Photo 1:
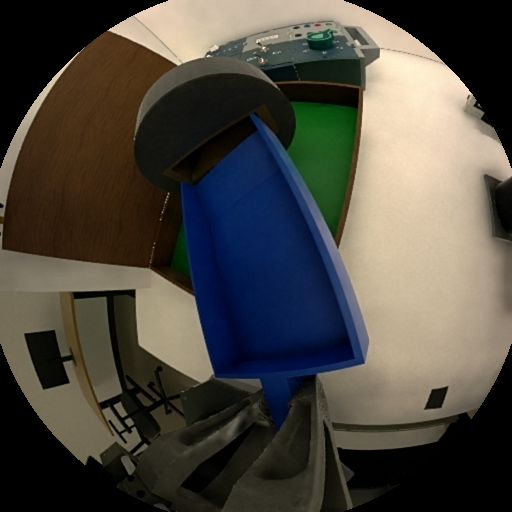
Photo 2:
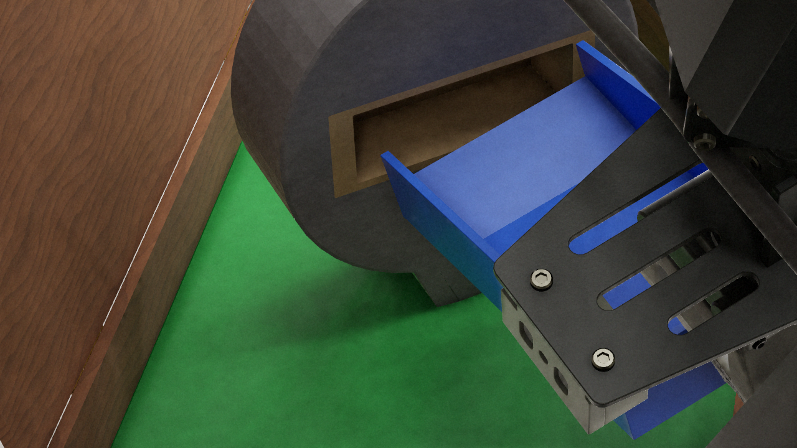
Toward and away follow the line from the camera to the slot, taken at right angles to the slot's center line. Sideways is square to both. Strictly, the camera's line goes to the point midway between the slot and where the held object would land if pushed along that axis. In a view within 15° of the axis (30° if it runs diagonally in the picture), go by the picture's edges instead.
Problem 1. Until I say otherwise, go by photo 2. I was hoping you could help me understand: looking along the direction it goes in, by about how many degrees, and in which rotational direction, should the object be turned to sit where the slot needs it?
11° clockwise
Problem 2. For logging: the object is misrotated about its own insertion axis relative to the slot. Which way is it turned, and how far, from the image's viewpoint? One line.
counterclockwise 11 degrees
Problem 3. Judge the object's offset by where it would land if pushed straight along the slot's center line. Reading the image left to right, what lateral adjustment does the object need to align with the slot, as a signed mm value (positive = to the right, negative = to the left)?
-3.8 mm
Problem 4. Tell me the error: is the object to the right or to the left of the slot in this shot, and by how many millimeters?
To the right, 3.8 millimeters
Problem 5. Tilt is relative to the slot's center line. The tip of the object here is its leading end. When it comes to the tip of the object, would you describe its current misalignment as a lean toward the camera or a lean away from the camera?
Away
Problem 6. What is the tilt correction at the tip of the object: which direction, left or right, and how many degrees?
Right, 6°
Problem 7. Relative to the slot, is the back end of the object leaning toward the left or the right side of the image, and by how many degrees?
Toward the right side, 6 degrees
